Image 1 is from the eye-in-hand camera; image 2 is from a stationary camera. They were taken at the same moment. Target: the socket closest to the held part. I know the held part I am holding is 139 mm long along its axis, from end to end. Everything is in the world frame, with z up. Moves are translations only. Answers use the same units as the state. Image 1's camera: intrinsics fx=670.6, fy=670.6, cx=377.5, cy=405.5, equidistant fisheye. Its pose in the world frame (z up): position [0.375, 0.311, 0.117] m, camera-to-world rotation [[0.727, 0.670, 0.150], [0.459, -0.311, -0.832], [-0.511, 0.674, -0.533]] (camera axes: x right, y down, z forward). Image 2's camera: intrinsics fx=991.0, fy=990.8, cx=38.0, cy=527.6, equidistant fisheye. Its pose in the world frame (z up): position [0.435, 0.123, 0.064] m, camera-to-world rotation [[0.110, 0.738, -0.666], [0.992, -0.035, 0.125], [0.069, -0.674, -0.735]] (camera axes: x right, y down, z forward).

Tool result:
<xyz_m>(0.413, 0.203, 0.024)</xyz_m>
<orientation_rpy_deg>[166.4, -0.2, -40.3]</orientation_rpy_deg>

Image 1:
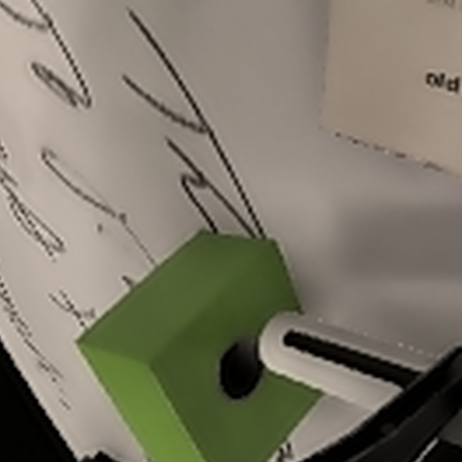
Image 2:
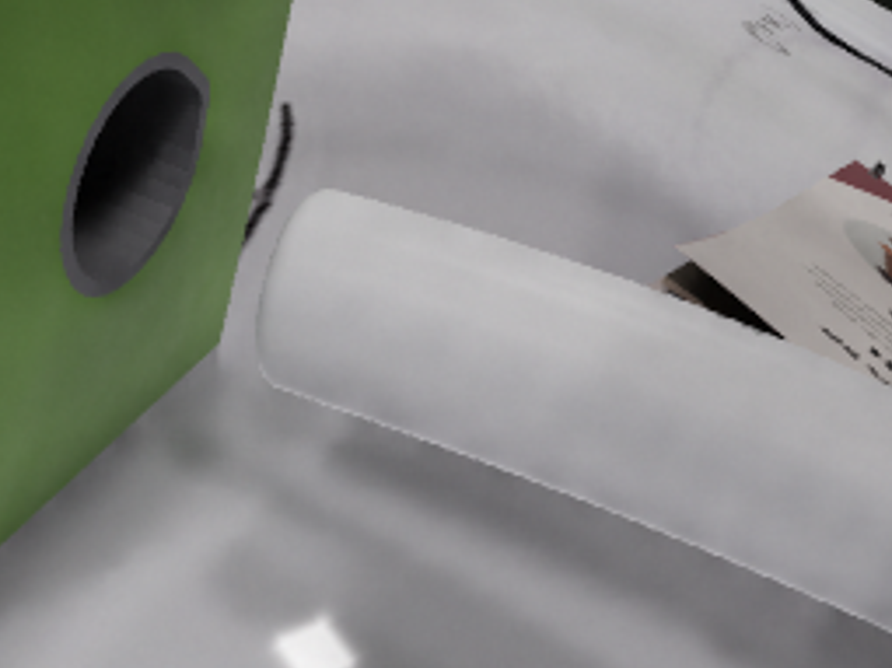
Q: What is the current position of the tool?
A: (0.413, 0.203, 0.024)
